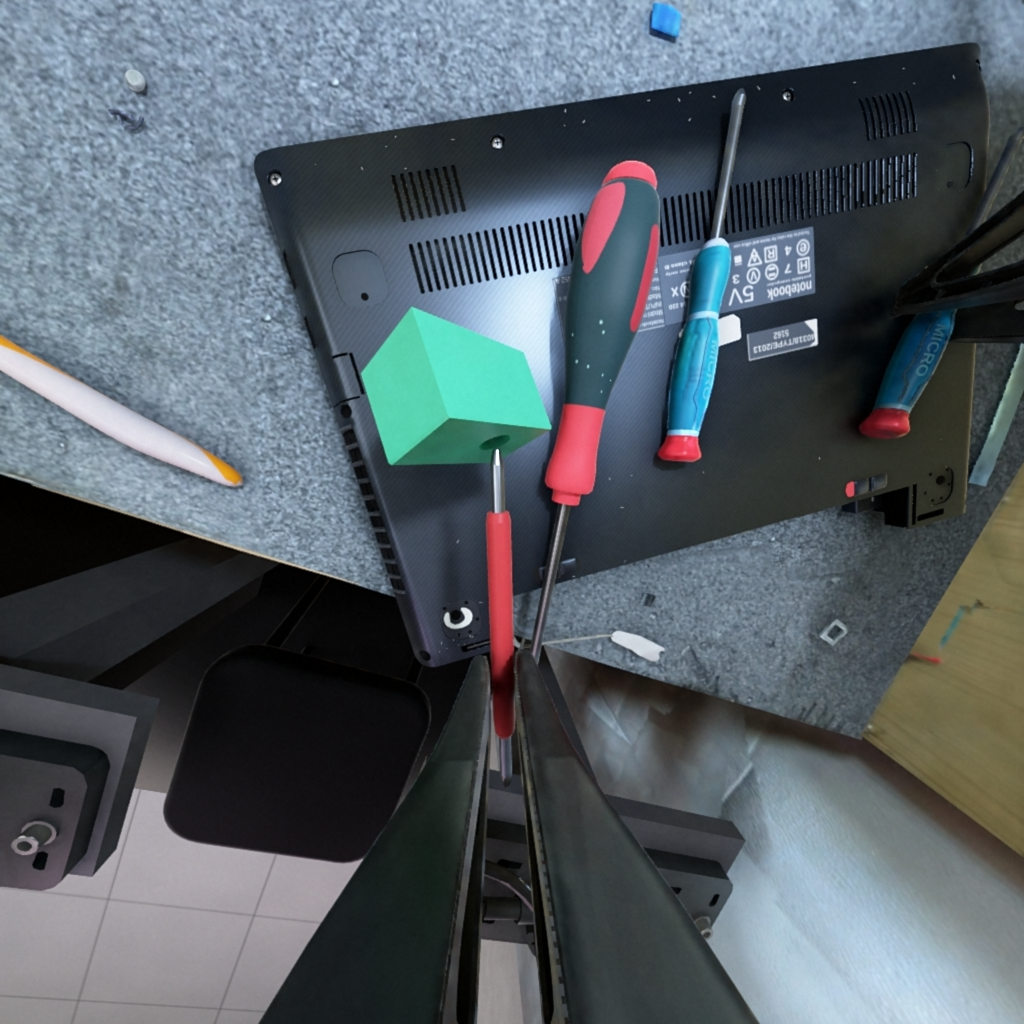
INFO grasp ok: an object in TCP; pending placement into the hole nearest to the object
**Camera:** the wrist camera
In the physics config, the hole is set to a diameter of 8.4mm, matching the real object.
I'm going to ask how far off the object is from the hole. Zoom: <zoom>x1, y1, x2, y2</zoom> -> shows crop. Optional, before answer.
<zoom>440, 410, 590, 560</zoom>
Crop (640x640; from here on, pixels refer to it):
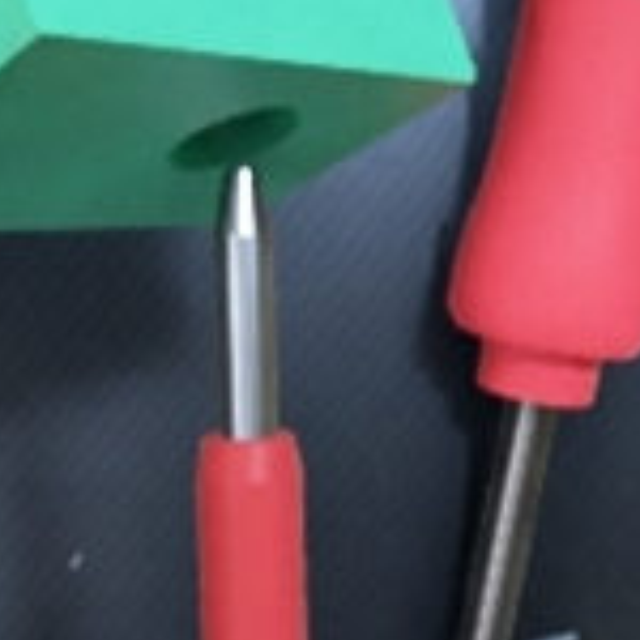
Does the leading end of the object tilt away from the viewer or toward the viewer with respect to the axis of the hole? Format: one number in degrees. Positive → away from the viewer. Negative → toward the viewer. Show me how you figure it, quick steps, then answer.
If it were straight, the object would be seen about 73° from end-on
It's seen about 89° from end-on
Its rear end leans 89 - 73 = 16° away from the viewer, so its leading end points toward the viewer
Answer: -16
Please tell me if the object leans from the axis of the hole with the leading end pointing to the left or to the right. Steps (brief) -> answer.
Leading end at (240, 167)
20 mm back along its center line: (249, 489)
If it were straight, that would be at (347, 477)
The difference has a component of 99.5 px to the left
At about 16.3 px/mm, that's 99.5 / 16.3 = 6.1 mm
Its rear end leans asin(6.1 / 20) = 18° that way, so its leading end points to the right
Answer: right
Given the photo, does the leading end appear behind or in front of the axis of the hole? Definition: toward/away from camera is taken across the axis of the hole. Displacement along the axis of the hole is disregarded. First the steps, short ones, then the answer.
Leading end at (240, 167), hole at (234, 139)
Gap along the axis ≈ 0.6 mm
Pushed straight in, it lands at (236, 158)
Its miss has a component of 17.8 px away from the viewer
Scale that way ≈ 5.15 px/mm
Offset = 17.8 / 5.15 = 3.5 mm
Answer: behind
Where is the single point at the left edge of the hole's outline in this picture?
(167, 163)
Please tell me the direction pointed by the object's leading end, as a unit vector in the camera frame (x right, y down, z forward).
[-0.02, -0.99, -0.17]
